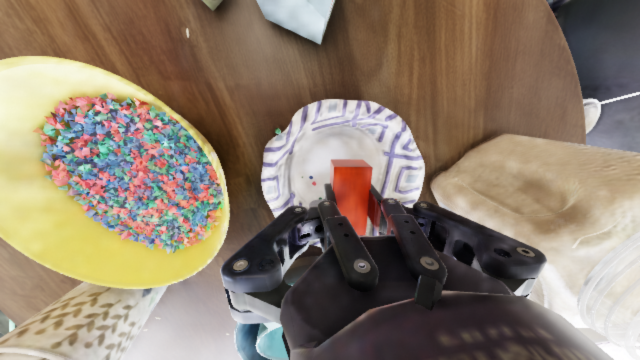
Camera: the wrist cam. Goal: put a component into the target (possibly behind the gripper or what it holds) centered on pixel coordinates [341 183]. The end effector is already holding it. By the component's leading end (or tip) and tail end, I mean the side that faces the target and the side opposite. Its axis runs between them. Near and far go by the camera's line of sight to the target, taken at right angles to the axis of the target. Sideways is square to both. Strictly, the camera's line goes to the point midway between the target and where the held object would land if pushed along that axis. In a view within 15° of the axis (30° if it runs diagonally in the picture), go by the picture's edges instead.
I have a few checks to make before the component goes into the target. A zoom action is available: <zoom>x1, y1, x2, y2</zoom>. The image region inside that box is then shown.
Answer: <zoom>210, 30, 460, 280</zoom>
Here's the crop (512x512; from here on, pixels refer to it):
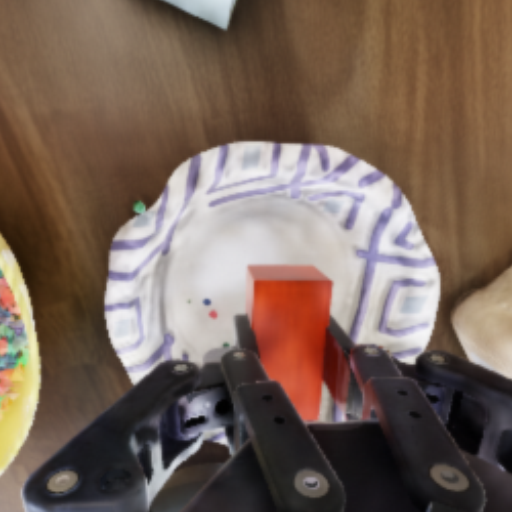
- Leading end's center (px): [276, 328]
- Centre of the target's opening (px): [268, 314]
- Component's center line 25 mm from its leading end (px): [287, 351]
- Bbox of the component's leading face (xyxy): [242, 264, 314, 387]
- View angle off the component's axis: 23°
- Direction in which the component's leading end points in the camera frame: [-0.05, -0.31, 0.95]
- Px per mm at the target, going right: 2.2
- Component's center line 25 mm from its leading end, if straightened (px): [288, 354]
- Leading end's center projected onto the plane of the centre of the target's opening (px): [274, 324]
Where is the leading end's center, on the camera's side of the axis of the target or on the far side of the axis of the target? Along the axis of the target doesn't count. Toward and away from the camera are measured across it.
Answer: Far side
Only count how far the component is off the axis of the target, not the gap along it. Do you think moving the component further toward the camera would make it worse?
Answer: No
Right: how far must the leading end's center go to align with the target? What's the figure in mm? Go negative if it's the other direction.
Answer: -0.8
